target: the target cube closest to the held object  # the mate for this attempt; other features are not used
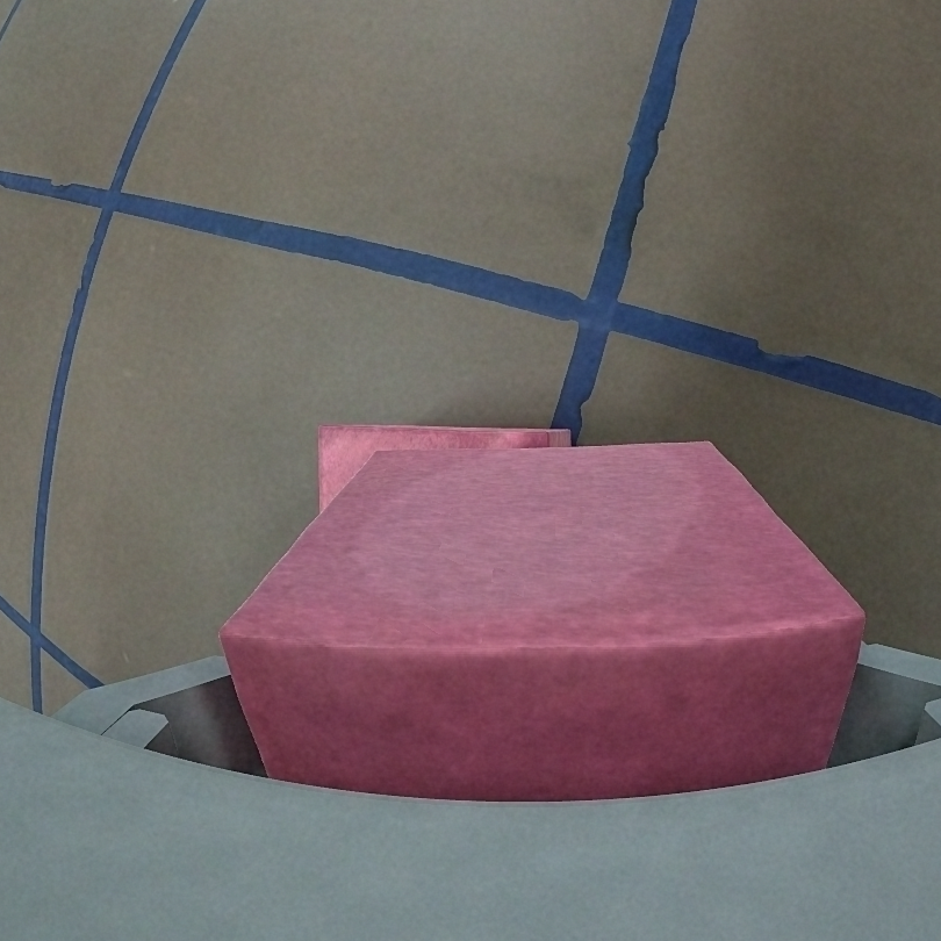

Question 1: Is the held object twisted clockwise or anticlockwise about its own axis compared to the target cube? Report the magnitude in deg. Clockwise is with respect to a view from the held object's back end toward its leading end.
1 deg anticlockwise

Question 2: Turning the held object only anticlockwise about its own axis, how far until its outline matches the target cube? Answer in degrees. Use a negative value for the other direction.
-1

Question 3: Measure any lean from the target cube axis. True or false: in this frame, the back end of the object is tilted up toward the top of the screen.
False

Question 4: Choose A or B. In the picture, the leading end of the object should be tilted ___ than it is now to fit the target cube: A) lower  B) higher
A

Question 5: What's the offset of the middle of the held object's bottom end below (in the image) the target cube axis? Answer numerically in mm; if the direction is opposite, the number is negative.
1.1

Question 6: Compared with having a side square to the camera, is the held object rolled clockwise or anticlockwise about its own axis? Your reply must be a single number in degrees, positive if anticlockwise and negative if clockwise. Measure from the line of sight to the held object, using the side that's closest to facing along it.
2

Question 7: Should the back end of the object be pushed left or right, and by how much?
Left, 8°

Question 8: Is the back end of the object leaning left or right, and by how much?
Right, 8°
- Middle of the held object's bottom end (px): [545, 596]
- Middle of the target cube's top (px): [426, 549]
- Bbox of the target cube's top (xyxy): [316, 424, 550, 672]
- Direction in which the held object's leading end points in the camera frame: [0.00, -0.15, 0.99]
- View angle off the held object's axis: 30 deg
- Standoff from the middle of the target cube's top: 29.2 mm
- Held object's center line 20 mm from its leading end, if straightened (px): [527, 632]
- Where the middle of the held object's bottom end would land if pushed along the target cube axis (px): [562, 560]
